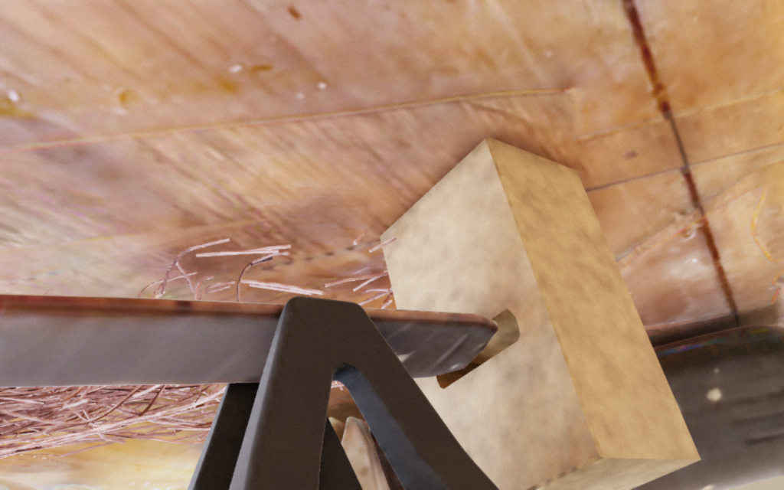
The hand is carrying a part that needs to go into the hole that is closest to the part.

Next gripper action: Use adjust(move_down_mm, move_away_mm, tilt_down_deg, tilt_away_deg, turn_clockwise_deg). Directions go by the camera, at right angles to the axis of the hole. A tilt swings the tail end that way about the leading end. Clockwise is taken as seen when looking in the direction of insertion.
adjust(0.7, 3.4, -6, -3, 6)

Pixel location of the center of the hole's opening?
(474,349)

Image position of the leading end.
(479,347)

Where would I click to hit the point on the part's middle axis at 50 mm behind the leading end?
(279,346)

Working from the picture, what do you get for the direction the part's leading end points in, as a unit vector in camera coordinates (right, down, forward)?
[0.82, 0.08, 0.56]

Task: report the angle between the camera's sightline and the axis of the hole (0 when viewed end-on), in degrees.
45.8°

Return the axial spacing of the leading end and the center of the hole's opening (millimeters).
1.7 mm

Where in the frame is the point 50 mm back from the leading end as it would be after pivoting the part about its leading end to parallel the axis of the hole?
(288,320)

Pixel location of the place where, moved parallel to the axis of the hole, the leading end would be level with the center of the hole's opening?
(485,348)
